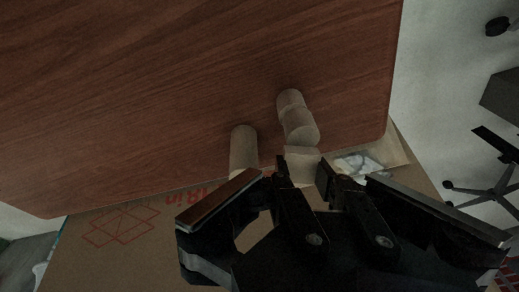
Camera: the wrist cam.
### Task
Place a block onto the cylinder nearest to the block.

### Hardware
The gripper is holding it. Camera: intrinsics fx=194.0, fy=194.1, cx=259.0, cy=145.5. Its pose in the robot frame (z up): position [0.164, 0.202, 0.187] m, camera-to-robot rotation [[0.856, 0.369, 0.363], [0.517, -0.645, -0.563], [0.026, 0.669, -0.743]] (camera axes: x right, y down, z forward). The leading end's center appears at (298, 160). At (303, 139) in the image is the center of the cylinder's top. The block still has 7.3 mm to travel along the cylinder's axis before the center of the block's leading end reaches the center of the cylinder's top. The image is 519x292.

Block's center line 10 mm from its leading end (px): (299, 166)
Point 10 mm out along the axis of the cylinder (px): (305, 147)
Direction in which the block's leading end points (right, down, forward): [0.03, -0.46, 0.89]
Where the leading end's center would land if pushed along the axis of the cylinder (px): (296, 154)
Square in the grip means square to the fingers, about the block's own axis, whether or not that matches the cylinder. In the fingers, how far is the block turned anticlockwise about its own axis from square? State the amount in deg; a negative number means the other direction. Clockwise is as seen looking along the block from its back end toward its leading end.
-1.6
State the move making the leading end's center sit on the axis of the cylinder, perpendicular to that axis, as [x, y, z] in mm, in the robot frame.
[-6.1, 17.0, 0.0]
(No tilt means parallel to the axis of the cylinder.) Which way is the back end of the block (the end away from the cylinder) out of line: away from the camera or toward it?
Toward it
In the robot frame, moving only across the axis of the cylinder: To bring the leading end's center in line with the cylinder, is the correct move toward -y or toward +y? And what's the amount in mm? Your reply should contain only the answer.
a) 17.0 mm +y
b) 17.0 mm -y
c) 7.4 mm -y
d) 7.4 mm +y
a
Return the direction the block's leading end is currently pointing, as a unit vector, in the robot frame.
[0.18, -0.19, -0.97]
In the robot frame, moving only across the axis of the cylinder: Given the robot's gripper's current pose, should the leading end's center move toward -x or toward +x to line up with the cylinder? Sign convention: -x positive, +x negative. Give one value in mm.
6.1
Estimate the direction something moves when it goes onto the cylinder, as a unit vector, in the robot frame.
[0.00, 0.00, -1.00]
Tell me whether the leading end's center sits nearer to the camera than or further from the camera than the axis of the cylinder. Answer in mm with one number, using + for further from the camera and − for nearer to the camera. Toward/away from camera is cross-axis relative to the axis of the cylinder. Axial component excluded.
15.6
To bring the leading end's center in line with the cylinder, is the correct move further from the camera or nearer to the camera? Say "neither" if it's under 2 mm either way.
Nearer
